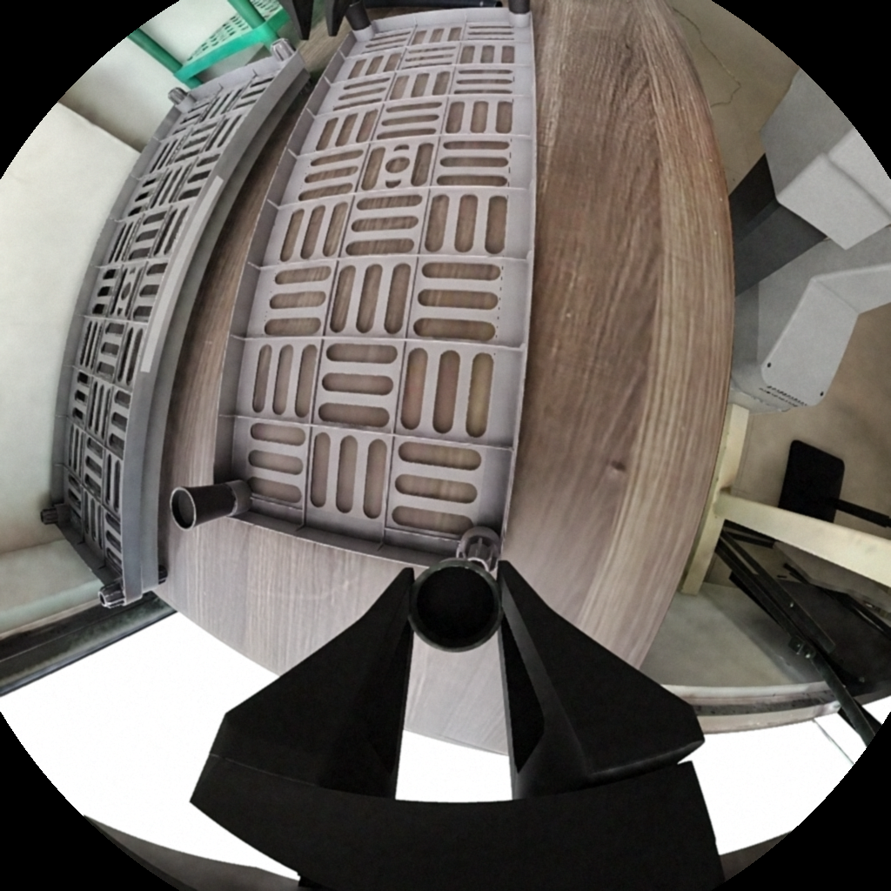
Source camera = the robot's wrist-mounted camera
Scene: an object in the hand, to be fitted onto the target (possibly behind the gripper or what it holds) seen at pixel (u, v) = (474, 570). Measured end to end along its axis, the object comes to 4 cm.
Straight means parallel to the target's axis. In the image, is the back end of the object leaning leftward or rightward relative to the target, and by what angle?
Rightward, 4°
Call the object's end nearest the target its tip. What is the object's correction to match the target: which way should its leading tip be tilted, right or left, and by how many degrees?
Right, 4 degrees
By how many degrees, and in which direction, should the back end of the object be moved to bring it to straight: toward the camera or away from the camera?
16°, away from the camera
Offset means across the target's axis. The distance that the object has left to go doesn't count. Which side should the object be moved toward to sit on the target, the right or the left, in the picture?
right
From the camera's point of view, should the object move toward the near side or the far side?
Toward the far side.
